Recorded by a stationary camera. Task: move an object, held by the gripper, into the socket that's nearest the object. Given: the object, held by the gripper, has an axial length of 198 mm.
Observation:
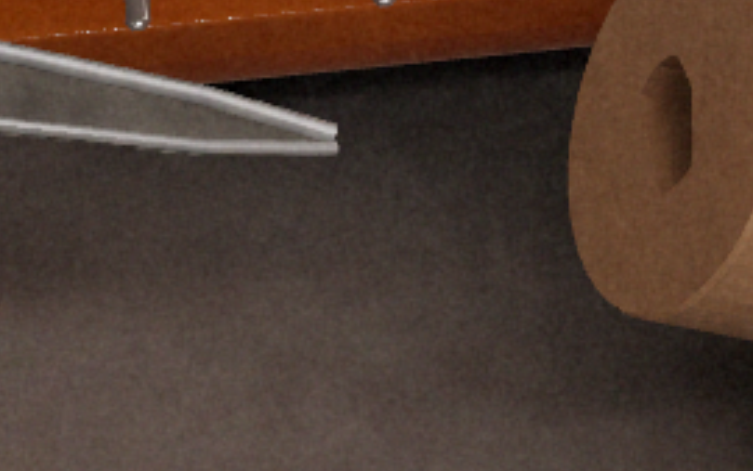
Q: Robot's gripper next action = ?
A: Tilt the object's tail end 2° up in the image and 2° towards the camera, pivoting on its leading end. Shift the object 7.6 mm up in the image and 4.0 mm away from the camera. Then guide it straight in.
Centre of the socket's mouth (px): (671, 119)
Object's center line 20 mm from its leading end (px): (96, 99)
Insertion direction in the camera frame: [0.85, 0.20, 0.50]
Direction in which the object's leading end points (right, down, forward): [0.87, 0.16, 0.46]
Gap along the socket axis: 32.1 mm
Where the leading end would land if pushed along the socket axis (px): (675, 212)
